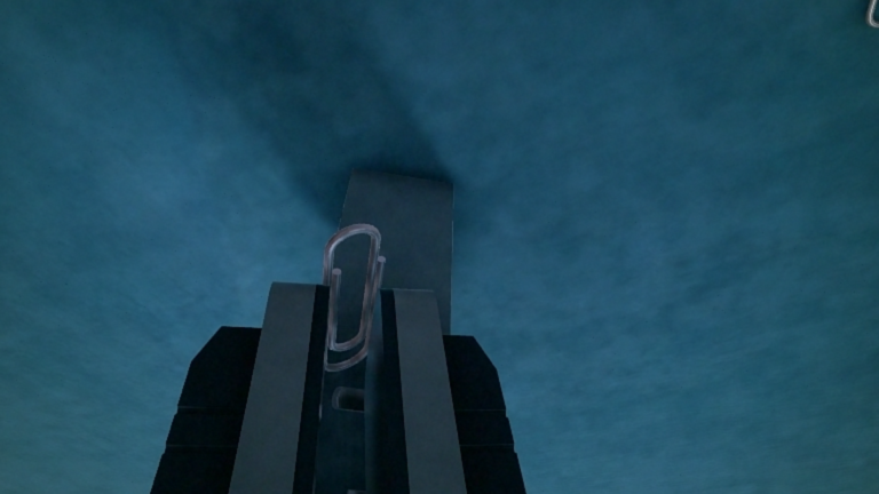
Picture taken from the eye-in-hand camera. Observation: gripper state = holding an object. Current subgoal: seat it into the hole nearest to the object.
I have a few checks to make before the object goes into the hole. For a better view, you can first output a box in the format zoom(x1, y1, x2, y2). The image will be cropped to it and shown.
zoom(230, 180, 470, 420)
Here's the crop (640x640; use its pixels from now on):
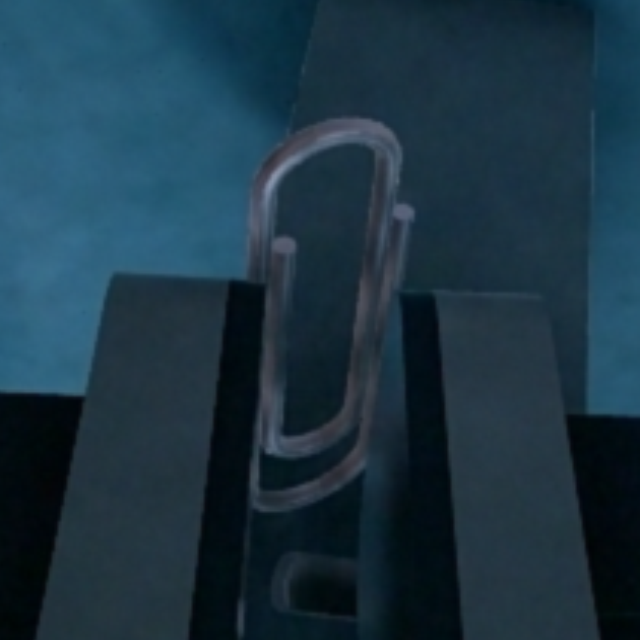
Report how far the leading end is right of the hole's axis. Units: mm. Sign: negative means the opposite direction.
-4.5
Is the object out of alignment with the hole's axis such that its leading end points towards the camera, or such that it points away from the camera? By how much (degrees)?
1 degree towards
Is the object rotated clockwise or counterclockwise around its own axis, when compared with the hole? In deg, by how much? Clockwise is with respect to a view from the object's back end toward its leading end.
32 degrees counterclockwise
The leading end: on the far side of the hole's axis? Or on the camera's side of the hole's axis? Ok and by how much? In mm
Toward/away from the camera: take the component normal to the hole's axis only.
0.3 mm to the camera's side
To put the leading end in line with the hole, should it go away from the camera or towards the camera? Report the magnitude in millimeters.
0.3 mm away
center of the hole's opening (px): (372, 591)
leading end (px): (304, 500)
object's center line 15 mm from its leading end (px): (322, 324)
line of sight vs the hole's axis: 29 degrees
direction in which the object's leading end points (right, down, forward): [-0.17, 0.71, 0.68]
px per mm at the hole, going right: 16.8
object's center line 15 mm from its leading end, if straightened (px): (322, 327)
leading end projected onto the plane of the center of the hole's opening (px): (296, 588)
